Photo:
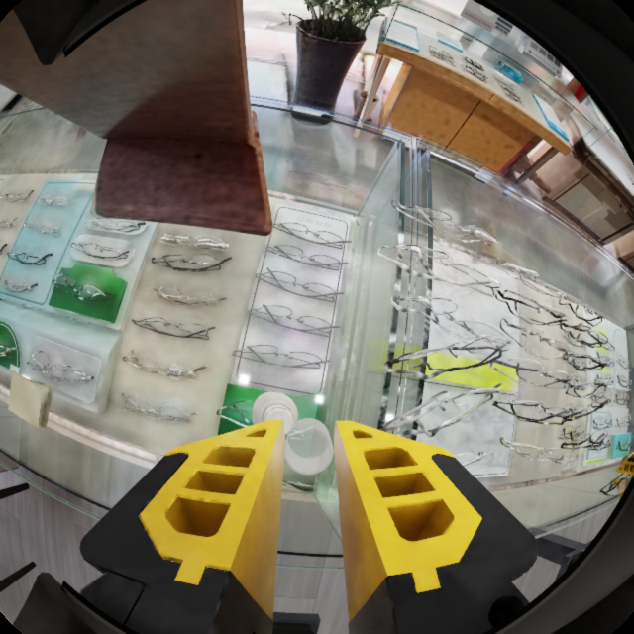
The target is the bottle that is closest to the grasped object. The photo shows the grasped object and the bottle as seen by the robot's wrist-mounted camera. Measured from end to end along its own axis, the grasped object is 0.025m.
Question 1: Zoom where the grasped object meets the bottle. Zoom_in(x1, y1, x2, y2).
zoom_in(230, 370, 360, 500)
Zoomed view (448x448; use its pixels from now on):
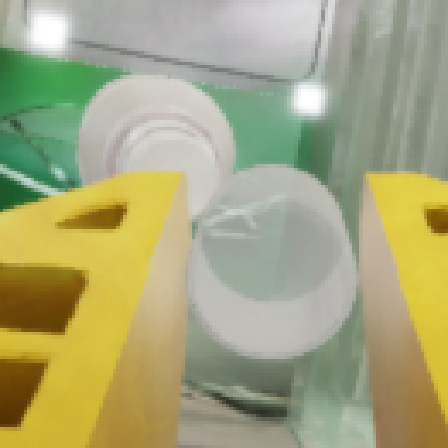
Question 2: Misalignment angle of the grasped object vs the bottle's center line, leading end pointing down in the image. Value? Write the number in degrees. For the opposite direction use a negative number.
-2
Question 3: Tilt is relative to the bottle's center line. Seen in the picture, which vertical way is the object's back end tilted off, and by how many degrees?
Down, 2°
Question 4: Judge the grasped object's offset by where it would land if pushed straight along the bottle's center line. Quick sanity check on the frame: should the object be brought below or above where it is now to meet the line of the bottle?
Above
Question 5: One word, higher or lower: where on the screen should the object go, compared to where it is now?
higher
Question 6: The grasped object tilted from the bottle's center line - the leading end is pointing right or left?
right
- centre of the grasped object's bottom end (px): [272, 234]
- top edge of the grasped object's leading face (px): [272, 164]
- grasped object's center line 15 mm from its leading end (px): [271, 260]
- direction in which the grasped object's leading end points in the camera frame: [-0.02, 0.22, 0.97]
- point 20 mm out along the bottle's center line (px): [184, 196]
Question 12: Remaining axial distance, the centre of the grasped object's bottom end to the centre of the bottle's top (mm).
Unclear when looking along the axis: about 23 to 39 mm. A look from the side would settle it.
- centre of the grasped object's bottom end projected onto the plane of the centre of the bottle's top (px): [243, 206]
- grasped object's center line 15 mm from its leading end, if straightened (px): [295, 255]
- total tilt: 9°
